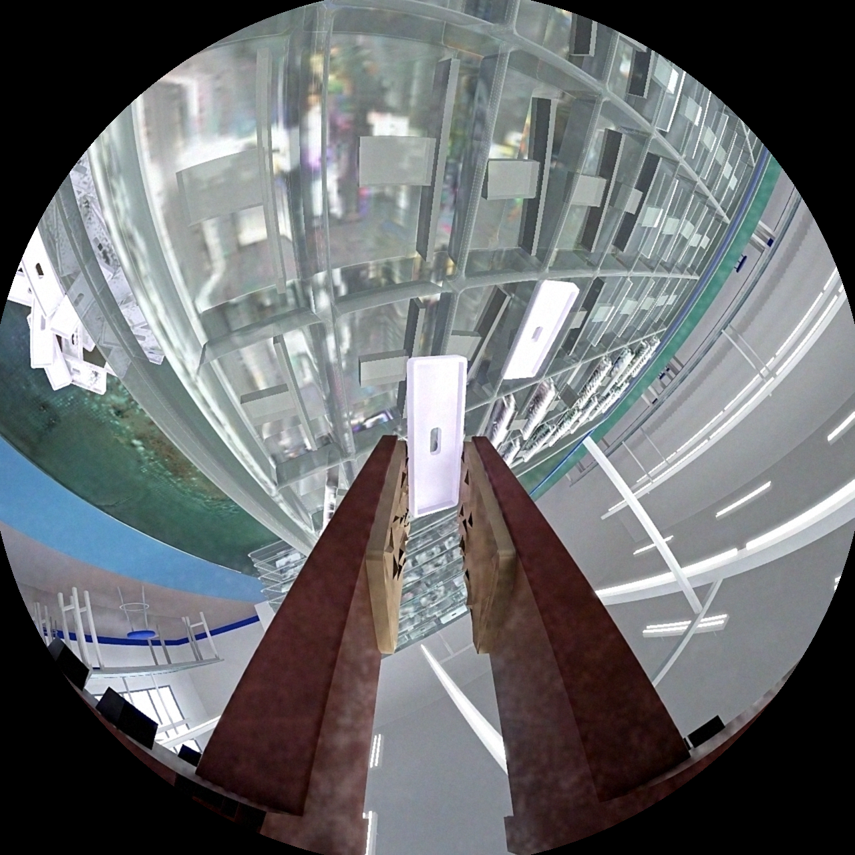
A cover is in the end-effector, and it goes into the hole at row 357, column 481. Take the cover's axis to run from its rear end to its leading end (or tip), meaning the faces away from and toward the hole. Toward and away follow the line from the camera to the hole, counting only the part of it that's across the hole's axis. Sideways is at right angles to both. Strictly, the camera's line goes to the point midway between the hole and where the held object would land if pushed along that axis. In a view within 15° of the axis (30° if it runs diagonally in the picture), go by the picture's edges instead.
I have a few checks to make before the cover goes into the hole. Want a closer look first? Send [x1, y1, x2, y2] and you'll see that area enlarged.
[160, 190, 620, 650]
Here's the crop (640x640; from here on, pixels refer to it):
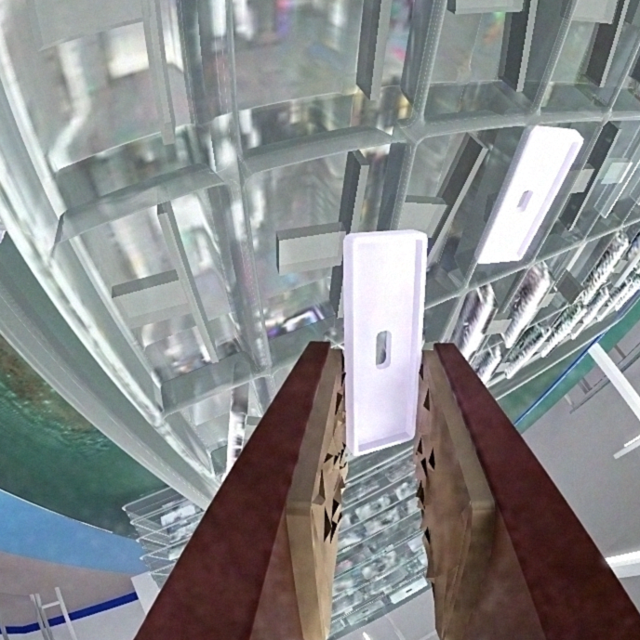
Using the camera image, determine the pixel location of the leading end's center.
(378, 346)
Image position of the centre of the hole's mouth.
(447, 233)
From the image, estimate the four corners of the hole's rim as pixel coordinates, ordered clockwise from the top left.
(419, 140), (528, 126), (462, 290), (379, 323)
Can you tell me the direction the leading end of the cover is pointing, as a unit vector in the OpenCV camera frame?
[-0.44, -0.35, 0.83]
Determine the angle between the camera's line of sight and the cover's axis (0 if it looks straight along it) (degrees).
36
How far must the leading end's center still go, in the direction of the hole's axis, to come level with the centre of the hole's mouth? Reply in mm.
10.8 mm
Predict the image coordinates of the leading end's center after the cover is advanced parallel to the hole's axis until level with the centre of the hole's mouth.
(346, 296)
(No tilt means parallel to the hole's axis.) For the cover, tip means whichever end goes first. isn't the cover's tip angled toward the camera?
no
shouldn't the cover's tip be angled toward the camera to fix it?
yes
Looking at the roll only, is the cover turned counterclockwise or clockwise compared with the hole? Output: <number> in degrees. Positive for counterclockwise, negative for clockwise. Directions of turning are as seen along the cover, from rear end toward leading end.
-11
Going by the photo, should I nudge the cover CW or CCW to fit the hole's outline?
Nudge it 11° CCW.
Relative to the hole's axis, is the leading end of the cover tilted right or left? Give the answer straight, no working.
left
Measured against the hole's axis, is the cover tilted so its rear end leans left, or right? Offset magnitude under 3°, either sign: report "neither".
right
